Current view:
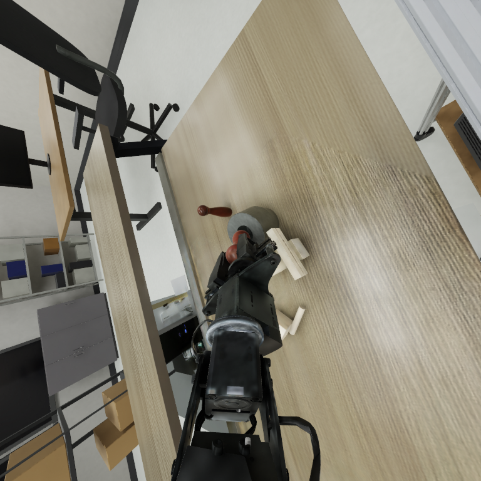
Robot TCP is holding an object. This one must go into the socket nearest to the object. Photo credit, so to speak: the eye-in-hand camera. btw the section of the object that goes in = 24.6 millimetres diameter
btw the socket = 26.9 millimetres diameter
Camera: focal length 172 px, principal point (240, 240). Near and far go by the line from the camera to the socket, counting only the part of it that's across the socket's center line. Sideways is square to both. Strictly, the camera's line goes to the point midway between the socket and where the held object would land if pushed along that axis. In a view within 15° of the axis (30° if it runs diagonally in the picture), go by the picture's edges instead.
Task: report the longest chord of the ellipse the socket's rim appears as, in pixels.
19
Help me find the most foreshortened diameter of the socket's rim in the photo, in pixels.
14
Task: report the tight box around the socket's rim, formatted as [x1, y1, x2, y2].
[237, 225, 252, 242]
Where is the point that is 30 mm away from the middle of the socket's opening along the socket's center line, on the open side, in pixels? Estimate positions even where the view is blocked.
(232, 242)
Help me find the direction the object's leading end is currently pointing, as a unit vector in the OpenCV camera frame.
[0.12, -0.46, 0.88]
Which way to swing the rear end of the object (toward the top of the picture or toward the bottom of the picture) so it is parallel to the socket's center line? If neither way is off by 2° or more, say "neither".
Up
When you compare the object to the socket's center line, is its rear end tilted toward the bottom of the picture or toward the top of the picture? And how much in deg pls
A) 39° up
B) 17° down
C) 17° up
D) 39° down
B
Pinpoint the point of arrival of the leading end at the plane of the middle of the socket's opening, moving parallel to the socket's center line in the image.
(244, 235)
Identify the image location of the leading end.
(241, 237)
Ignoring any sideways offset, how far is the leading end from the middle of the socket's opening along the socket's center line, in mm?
6.9 mm
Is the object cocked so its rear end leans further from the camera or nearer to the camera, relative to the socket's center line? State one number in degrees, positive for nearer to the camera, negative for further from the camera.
+20
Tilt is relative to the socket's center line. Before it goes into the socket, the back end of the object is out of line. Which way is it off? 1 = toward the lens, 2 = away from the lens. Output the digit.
1
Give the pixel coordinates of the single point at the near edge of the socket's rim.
(250, 230)
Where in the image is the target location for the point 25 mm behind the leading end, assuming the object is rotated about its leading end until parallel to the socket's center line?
(231, 244)
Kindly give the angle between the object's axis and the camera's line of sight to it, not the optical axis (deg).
27
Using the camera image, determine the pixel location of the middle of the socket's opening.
(244, 234)
